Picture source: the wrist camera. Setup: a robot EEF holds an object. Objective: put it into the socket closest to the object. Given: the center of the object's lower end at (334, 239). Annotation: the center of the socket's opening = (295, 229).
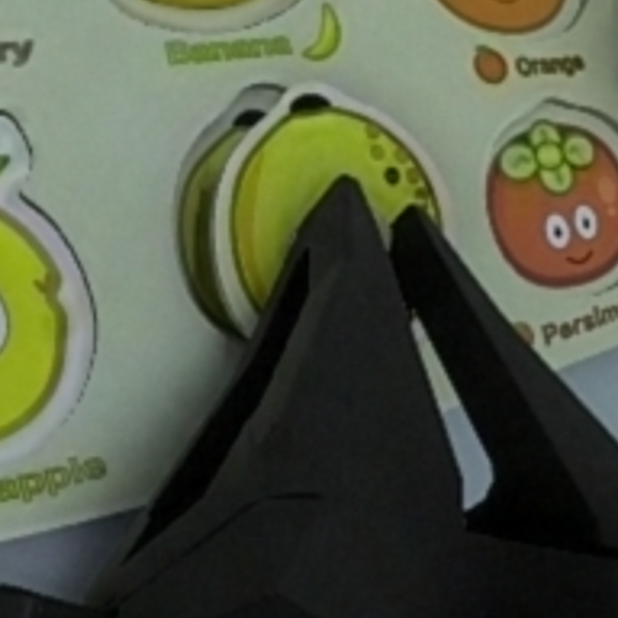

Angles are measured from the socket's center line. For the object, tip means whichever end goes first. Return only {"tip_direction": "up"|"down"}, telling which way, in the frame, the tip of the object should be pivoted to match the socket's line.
{"tip_direction": "down"}
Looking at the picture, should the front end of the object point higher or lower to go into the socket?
lower
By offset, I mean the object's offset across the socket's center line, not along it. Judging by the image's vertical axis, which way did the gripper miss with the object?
Down
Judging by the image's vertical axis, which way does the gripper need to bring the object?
Up
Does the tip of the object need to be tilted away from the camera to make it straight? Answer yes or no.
no
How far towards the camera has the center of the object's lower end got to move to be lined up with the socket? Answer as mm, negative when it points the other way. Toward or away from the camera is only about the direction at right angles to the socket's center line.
2.6
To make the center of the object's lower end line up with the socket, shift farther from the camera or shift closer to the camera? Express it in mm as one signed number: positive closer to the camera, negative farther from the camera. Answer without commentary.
2.6
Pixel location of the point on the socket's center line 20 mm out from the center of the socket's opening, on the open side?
(340, 209)
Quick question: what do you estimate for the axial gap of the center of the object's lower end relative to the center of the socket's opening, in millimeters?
8.6 mm
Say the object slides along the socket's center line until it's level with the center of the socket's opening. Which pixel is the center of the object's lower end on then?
(315, 246)
